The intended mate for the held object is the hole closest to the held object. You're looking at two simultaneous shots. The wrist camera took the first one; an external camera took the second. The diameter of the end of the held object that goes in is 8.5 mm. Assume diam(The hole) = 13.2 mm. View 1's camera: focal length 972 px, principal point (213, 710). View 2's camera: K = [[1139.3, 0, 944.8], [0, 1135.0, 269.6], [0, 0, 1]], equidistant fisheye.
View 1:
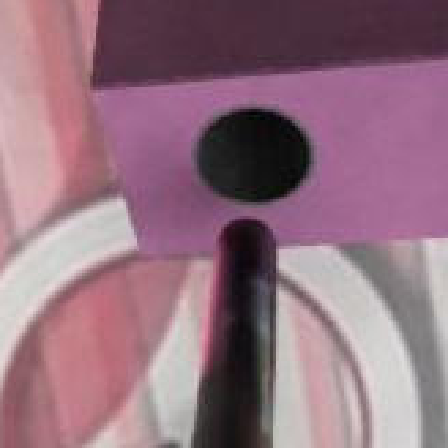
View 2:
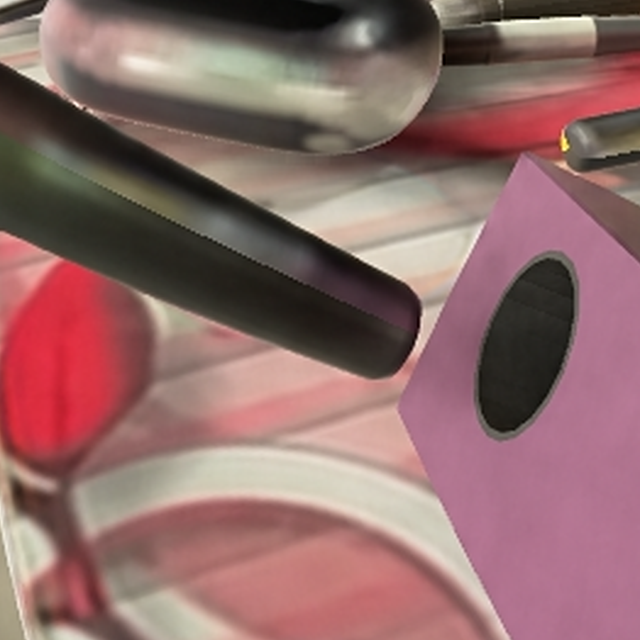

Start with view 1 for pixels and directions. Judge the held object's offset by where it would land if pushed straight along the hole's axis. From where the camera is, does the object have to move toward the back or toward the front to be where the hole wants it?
front
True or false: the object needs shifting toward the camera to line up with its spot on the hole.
True
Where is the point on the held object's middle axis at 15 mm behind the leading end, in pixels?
(239, 339)
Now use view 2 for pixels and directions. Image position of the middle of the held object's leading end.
(405, 339)
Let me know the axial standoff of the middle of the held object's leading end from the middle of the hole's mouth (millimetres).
8.3
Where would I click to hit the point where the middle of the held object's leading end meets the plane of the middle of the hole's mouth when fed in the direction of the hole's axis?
(503, 374)
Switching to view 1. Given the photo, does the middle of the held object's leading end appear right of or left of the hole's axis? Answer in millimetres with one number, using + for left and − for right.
0.2
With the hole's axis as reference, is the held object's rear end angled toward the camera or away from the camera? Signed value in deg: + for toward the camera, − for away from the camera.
3.0
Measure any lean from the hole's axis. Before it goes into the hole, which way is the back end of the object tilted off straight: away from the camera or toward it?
The back end is tilted 3.0° toward the camera.
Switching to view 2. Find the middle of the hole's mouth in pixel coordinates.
(523, 344)
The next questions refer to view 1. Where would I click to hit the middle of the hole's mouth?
(253, 158)
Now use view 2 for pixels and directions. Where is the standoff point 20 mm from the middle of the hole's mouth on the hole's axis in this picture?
(273, 247)
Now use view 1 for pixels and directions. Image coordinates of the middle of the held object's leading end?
(247, 235)
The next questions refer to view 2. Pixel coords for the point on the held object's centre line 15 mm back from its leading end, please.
(216, 254)
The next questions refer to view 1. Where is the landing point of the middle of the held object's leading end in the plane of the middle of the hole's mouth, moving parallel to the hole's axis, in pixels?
(250, 178)
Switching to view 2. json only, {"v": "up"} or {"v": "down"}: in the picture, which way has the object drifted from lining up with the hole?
{"v": "down"}
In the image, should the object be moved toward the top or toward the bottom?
Top
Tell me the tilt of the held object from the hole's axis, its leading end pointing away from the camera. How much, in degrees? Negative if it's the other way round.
0.6
